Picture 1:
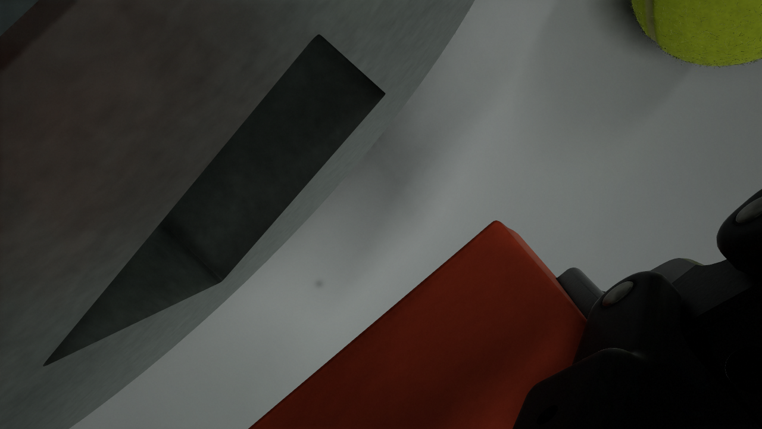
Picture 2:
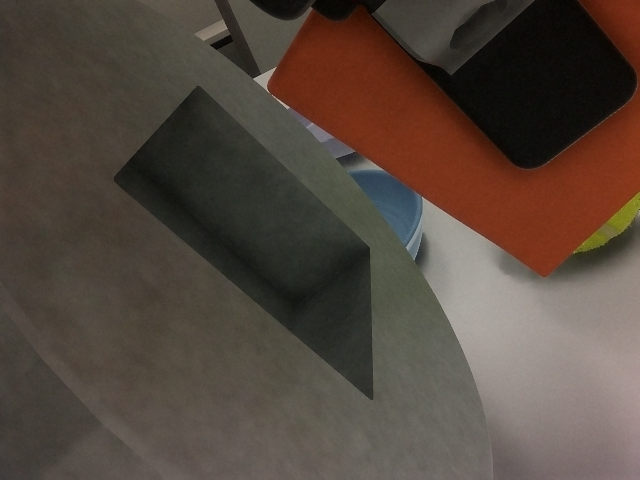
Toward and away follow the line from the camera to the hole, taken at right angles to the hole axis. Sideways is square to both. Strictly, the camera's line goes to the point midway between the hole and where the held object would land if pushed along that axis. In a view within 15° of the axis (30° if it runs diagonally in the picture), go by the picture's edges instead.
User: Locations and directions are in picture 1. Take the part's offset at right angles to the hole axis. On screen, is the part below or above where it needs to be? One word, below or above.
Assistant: above

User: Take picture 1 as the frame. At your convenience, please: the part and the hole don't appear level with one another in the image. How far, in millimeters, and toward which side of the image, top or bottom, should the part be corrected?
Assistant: Toward the bottom, 1.2 mm

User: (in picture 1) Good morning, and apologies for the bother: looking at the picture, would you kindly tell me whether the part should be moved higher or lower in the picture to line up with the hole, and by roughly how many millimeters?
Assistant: Lower, by 1.2 mm

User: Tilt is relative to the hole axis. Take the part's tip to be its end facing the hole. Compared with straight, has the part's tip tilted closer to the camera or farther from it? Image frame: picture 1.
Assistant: Farther from the camera.

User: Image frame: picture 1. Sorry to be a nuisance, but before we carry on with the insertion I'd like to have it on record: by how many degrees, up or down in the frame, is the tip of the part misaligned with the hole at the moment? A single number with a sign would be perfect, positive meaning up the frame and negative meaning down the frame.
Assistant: +8.9°

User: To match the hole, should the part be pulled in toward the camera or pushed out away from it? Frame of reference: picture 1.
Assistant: Pulled in
